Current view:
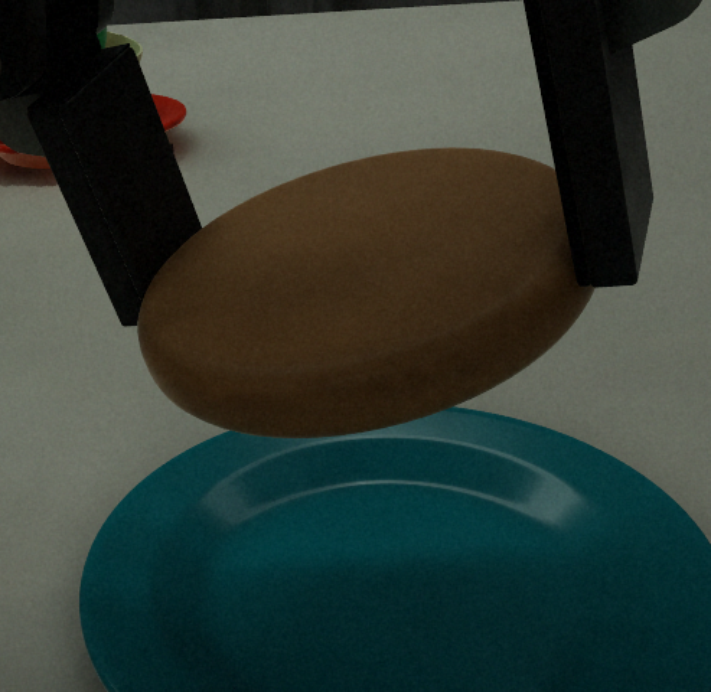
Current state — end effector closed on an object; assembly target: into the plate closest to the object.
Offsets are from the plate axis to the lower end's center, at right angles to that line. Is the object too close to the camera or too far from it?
Too far
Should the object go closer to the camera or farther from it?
Closer
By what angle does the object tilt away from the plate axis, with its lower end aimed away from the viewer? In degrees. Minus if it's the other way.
7
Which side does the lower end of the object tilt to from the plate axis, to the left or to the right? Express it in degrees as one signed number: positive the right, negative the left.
13
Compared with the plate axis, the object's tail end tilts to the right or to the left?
left
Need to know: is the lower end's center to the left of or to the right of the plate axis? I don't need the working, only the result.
left
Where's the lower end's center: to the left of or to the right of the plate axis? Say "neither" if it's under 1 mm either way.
left
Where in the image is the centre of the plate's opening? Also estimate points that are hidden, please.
[390, 552]
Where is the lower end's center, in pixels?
[367, 304]
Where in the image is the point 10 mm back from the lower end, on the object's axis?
[350, 245]
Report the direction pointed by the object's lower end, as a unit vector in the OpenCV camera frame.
[0.29, 0.82, 0.50]
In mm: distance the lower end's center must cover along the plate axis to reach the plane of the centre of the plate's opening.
42.5 mm
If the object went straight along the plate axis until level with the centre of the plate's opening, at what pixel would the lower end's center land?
[370, 542]
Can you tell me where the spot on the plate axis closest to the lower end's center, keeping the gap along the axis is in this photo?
[390, 311]
